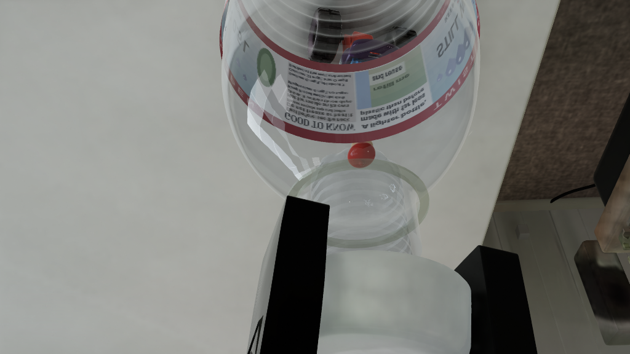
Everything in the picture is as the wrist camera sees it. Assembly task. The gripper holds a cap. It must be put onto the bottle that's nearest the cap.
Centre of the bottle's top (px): (359, 253)
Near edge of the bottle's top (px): (356, 217)
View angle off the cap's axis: 68°
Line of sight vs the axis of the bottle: 58°
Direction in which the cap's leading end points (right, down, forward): [0.13, -0.83, 0.54]
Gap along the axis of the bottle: 8.0 mm
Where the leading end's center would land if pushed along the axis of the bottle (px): (379, 245)
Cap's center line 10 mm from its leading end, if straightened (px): (388, 343)
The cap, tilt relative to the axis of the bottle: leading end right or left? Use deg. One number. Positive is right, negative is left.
8
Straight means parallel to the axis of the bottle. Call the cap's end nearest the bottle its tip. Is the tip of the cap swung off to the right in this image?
Yes.
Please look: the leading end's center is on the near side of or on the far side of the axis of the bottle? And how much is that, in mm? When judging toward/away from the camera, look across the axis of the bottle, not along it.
2.2 mm to the near side
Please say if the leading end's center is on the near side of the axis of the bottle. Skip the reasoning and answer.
Yes
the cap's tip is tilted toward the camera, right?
yes
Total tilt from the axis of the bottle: 11°
